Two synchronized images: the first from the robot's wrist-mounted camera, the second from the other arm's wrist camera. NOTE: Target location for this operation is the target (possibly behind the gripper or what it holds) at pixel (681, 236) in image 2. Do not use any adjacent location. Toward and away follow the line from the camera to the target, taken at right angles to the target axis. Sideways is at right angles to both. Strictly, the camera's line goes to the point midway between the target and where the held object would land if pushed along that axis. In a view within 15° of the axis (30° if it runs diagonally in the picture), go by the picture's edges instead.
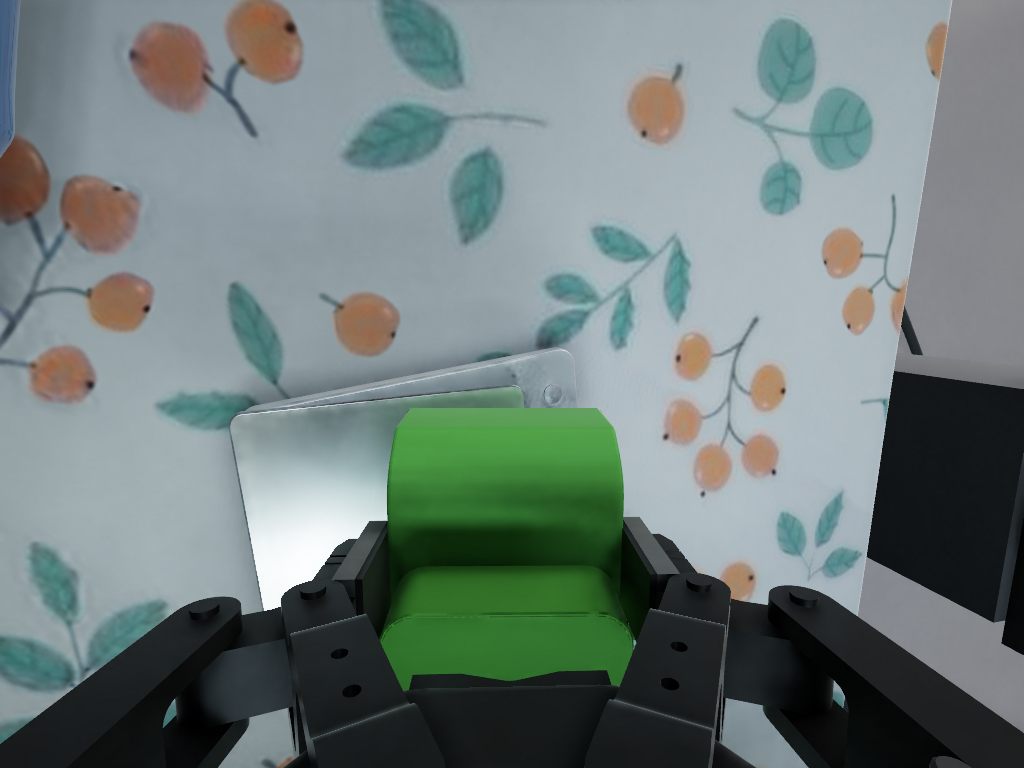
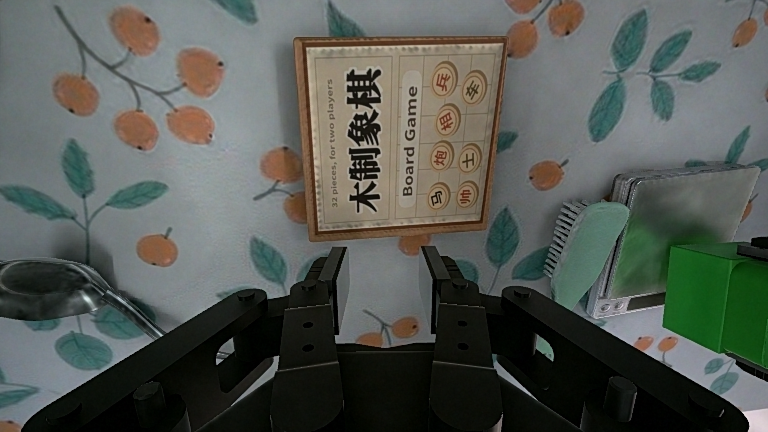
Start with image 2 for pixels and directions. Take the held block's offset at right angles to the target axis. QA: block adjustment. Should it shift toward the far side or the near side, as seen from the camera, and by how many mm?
Near side, 28 mm

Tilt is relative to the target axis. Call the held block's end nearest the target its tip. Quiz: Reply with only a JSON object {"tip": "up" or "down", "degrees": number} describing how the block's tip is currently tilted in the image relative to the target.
{"tip": "down", "degrees": 13}

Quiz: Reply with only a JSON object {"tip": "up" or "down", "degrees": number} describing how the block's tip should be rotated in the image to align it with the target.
{"tip": "up", "degrees": 13}

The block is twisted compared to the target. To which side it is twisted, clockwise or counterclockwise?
Clockwise

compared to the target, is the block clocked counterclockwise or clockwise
clockwise

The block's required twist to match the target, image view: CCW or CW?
CCW

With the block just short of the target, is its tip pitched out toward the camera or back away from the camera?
Back away from the camera

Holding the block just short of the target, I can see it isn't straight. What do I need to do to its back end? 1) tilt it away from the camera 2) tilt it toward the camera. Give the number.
1

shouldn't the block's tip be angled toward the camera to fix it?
yes

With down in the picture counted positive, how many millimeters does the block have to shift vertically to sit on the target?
-23 mm

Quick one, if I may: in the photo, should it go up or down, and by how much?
Up, 23 mm
